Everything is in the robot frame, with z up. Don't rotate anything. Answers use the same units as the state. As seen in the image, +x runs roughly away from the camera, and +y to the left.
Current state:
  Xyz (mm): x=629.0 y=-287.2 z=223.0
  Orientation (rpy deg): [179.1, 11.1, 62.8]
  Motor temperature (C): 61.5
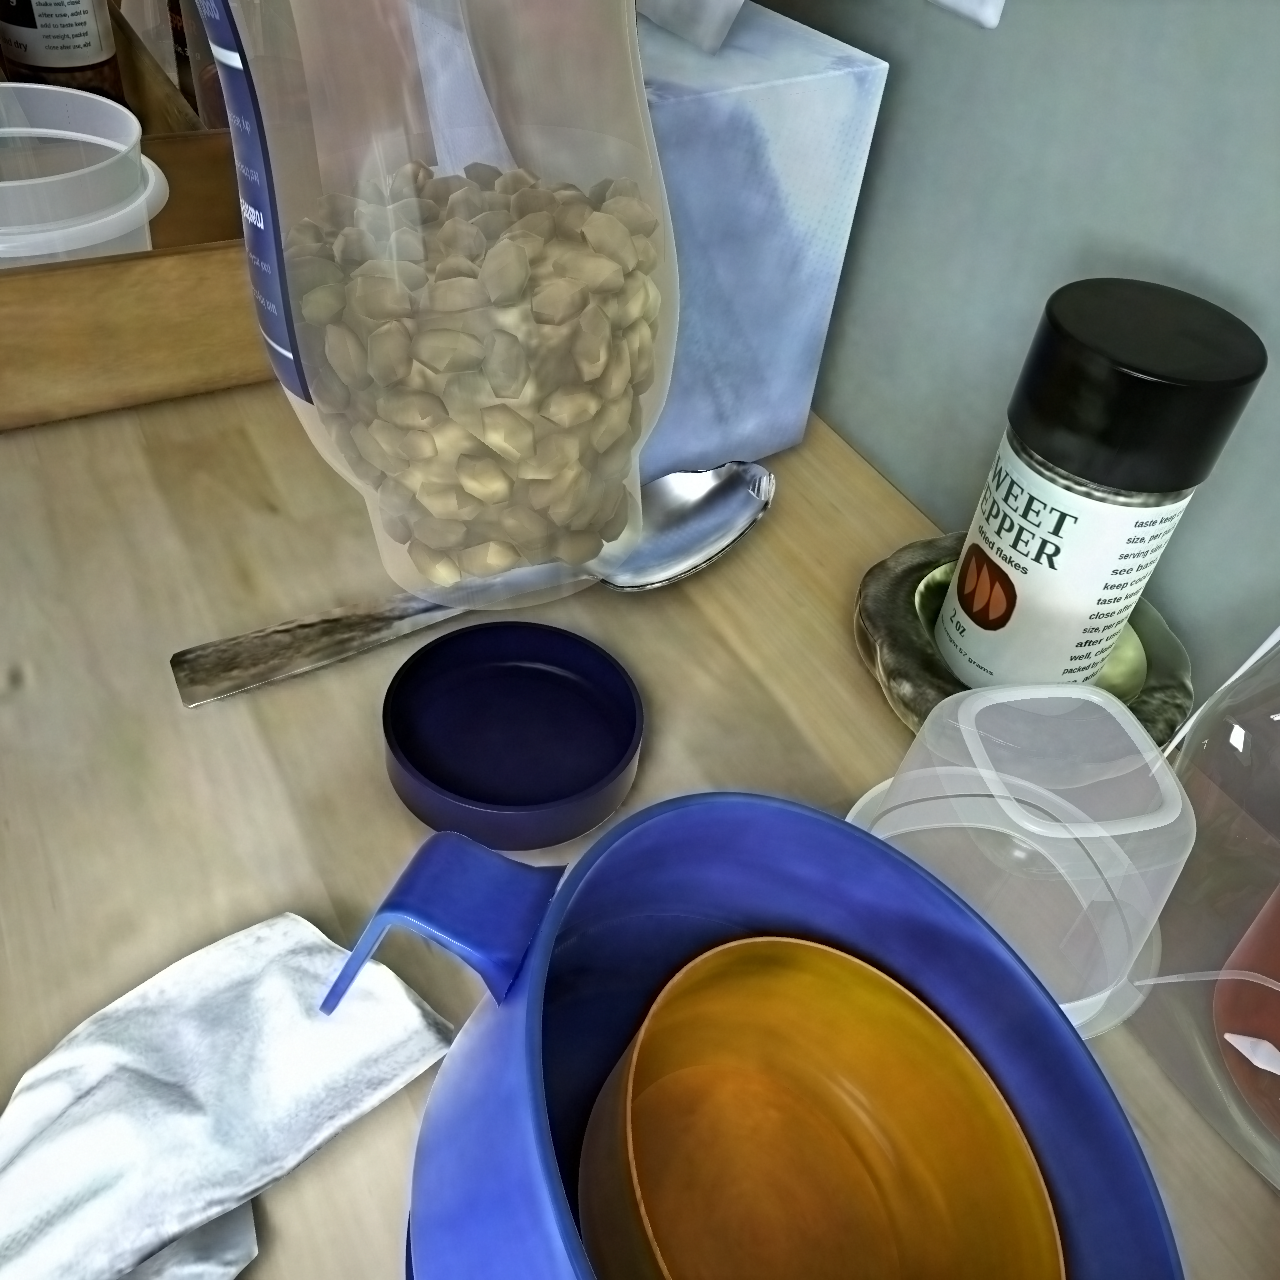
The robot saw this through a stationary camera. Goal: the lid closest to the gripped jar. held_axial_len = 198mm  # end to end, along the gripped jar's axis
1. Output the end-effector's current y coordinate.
-287.2
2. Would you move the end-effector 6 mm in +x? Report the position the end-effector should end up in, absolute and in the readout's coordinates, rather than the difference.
x=635.0 y=-287.2 z=223.0
